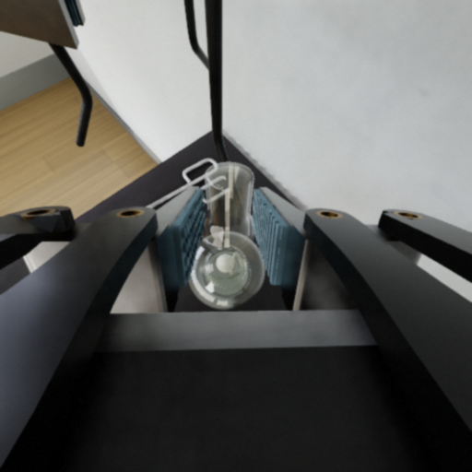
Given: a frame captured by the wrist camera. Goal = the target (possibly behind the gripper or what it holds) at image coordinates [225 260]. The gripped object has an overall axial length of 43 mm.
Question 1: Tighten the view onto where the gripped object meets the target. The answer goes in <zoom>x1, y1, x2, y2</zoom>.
<zoom>180, 160, 300, 280</zoom>
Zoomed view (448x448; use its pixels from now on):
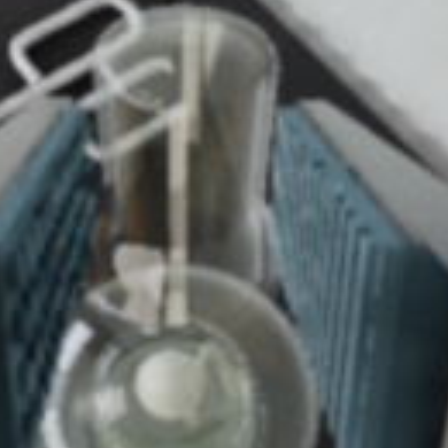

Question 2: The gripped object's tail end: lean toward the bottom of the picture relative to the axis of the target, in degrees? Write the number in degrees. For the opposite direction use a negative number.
-26

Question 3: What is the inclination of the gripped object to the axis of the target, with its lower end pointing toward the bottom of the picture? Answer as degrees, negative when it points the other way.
26

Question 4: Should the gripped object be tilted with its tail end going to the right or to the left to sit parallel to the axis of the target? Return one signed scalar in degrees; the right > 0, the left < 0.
0

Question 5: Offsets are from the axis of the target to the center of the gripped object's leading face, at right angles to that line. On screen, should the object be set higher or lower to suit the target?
lower

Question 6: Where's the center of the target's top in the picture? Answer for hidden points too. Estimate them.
(169,372)

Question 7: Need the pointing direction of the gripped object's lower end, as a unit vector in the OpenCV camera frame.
[-0.03, 0.67, 0.74]

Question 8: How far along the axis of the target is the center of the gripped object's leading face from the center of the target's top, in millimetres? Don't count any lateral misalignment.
Unclear when looking along the axis: about 51 to 70 mm. A side view would help.

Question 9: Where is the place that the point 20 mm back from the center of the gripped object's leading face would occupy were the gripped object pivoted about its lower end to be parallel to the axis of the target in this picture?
(182,218)

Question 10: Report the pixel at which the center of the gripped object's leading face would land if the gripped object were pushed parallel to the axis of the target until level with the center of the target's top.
(183,332)

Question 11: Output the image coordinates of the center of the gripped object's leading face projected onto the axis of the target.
(162,317)
